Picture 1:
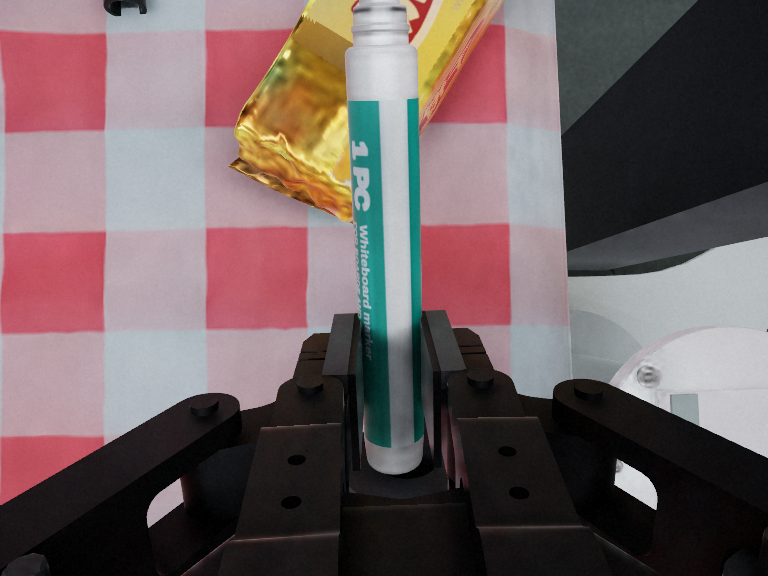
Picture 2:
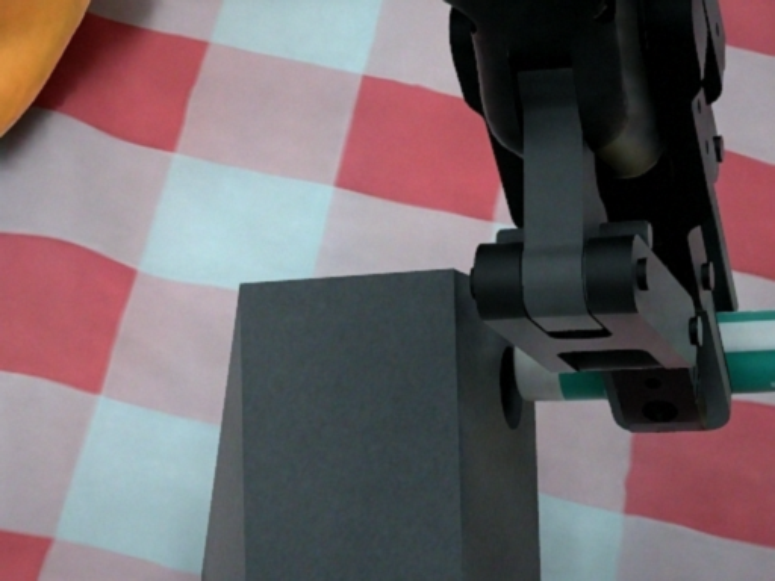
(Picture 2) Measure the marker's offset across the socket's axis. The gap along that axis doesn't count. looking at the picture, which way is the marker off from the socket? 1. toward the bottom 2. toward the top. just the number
2
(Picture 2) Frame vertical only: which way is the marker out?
Toward the top
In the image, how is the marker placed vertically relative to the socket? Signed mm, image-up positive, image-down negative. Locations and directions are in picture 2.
+4.6 mm
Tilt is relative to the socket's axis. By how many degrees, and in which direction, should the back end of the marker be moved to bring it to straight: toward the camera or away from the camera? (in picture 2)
2°, toward the camera
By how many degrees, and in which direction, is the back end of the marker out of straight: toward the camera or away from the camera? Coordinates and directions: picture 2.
2°, away from the camera
